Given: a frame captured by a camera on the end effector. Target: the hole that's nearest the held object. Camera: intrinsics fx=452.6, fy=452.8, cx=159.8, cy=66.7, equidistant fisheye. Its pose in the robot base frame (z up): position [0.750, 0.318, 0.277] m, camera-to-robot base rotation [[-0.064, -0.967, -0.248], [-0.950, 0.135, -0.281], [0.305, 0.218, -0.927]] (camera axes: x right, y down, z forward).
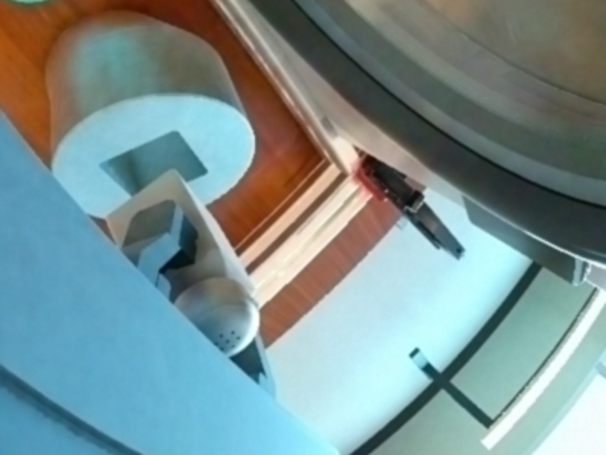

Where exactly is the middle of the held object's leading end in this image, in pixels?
[162, 220]

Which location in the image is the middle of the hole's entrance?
[155, 169]

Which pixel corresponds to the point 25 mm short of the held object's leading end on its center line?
[177, 250]

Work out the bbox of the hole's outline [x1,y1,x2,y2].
[96, 128, 209, 202]

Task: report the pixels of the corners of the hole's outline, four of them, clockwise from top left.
[96, 164], [176, 128], [209, 172], [138, 202]

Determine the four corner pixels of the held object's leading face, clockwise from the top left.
[103, 217], [172, 165], [216, 221], [152, 269]

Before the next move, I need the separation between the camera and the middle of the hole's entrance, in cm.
21.1 cm

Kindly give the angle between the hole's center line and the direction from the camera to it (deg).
54

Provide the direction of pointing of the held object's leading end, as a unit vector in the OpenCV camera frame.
[-0.23, -0.16, 0.96]

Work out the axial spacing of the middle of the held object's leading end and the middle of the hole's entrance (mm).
27

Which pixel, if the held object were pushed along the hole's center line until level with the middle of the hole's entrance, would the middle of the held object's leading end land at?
[152, 170]

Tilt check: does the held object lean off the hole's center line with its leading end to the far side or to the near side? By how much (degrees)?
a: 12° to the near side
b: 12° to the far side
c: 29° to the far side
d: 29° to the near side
c

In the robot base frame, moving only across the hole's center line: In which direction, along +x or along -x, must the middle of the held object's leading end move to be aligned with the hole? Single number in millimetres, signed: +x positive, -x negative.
0

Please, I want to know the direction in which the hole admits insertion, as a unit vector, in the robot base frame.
[0.44, -0.14, -0.89]

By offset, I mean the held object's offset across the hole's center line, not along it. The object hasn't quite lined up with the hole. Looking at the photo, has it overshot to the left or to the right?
It has overshot to the left.

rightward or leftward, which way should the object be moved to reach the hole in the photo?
rightward

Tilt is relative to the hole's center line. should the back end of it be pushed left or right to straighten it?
left

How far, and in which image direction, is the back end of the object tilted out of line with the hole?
8° to the right

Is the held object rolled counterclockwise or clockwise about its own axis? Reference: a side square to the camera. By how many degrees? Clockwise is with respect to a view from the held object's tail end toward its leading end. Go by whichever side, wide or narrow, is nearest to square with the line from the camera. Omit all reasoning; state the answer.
11° counterclockwise

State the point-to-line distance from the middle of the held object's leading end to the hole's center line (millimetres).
2
